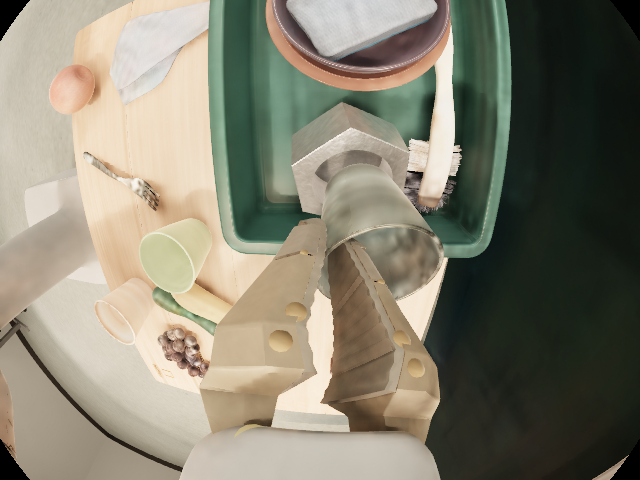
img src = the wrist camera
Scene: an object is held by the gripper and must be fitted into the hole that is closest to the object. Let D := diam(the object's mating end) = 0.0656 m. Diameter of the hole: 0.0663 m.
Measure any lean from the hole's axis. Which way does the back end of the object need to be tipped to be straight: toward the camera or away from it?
The back end needs to be tipped away from the camera.
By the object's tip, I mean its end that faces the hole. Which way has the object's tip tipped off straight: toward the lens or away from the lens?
Away from the lens, by 8°.
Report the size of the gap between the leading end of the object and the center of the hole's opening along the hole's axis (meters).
0.0053
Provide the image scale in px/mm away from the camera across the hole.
0.9
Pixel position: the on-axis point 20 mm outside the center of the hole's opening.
[357, 201]
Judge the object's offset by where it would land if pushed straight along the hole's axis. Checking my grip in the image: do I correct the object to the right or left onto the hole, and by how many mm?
Left, 3.0 mm
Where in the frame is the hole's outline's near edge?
[344, 151]
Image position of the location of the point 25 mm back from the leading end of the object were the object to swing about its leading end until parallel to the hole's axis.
[364, 215]
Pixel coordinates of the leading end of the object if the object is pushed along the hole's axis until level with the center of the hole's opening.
[357, 187]
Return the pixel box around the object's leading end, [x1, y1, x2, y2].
[325, 162, 391, 217]
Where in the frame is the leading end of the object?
[358, 192]
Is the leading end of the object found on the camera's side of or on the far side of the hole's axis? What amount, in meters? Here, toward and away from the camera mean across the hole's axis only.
0.0056 m to the far side
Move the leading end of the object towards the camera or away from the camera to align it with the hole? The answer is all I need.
towards
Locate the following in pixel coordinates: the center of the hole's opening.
[353, 183]
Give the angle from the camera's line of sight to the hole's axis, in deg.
44
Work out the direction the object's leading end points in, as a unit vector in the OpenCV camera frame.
[-0.06, -0.72, 0.69]
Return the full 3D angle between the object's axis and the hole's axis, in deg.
8
